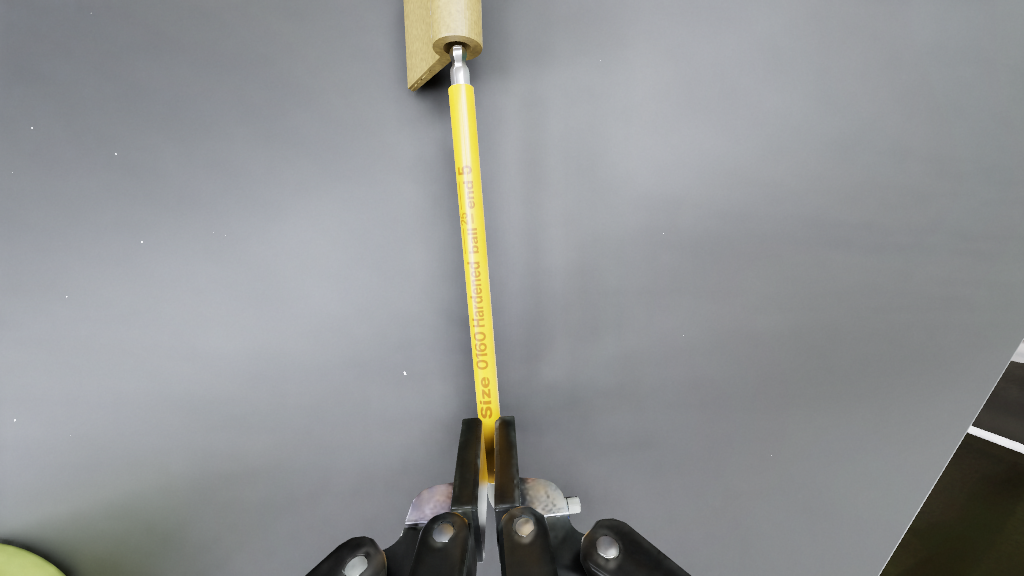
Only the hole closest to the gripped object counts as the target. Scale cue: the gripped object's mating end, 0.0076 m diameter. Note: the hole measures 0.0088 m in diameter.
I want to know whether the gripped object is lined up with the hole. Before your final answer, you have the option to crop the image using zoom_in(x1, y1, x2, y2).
zoom_in(400, 10, 540, 150)
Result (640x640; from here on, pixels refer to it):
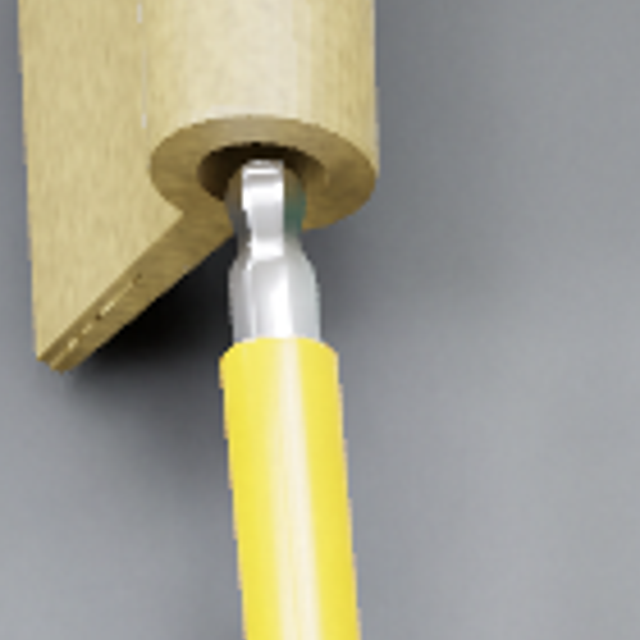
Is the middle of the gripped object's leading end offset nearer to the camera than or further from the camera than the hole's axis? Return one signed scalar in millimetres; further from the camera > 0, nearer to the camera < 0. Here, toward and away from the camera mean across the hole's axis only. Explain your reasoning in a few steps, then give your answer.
Leading end at (262, 170), hole at (262, 177)
Gap along the axis ≈ 1.0 mm
Pushed straight in, it lands at (262, 153)
Its miss has a component of 24.0 px nearer to the camera
Scale that way ≈ 8.03 px/mm
Offset = 24.0 / 8.03 = 3.0 mm
Answer: -3.0
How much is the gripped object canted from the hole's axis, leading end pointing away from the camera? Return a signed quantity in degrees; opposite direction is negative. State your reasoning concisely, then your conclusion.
If it were straight, the gripped object would be seen about 64° from end-on
It's seen about 67° from end-on
Its rear end leans 67 - 64 = 3° further from the camera, so its leading end points nearer to the camera
Answer: -3
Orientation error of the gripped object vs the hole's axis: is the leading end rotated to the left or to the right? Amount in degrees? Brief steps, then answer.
Leading end at (262, 170)
20 mm back along its center line: (291, 496)
If it were straight, that would be at (274, 491)
The difference has a component of 17.1 px to the right
At about 15.18 px/mm, that's 17.1 / 15.18 = 1.1 mm
Its rear end leans asin(1.1 / 20) = 3° that way, so its leading end points to the left
Answer: 3 degrees left
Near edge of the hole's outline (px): (261, 141)
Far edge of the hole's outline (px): (264, 210)
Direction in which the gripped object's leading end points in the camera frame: [-0.07, -0.98, -0.16]
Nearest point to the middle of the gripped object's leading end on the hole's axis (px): (263, 194)
